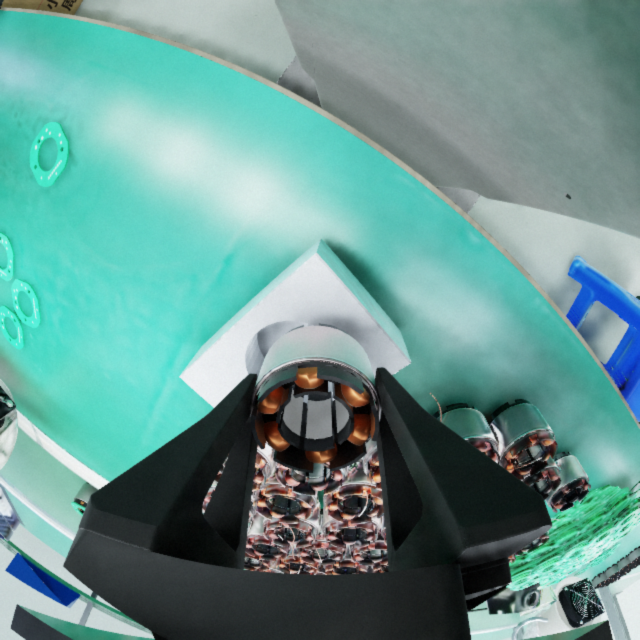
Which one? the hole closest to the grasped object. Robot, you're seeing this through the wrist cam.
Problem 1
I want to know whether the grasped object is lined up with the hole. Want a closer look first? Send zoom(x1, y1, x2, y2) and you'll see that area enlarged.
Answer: zoom(160, 230, 450, 520)
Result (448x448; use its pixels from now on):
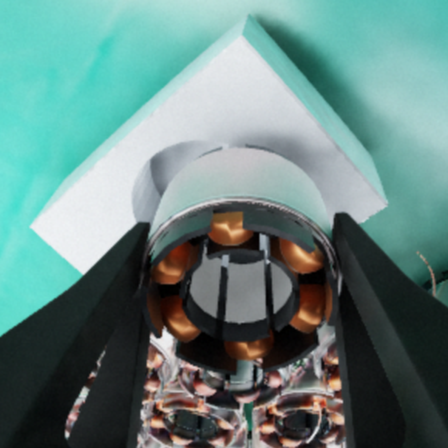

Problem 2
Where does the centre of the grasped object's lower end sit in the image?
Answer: x=242, y=213

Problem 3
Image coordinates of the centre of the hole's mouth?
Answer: x=206, y=210

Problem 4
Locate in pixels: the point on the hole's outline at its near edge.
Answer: x=218, y=141

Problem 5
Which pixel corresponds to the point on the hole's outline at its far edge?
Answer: x=197, y=268

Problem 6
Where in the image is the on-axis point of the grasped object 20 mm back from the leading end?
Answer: x=241, y=252

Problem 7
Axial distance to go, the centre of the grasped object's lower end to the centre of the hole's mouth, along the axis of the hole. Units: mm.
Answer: 9.5 mm

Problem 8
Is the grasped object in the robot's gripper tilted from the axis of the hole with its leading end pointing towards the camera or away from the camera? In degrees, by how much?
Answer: 5° away

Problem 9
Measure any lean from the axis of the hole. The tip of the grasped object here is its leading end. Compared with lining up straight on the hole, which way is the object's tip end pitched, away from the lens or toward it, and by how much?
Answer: Away from the lens, 5°

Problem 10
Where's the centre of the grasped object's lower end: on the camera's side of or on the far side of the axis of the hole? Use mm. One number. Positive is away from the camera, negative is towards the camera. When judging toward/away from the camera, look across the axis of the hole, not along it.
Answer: -7.7

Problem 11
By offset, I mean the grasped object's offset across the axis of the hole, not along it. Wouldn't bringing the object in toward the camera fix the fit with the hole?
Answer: No

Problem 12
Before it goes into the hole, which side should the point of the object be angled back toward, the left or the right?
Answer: It should be angled back toward the right.

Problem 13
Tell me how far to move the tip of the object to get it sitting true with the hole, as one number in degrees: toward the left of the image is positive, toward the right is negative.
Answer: -2°
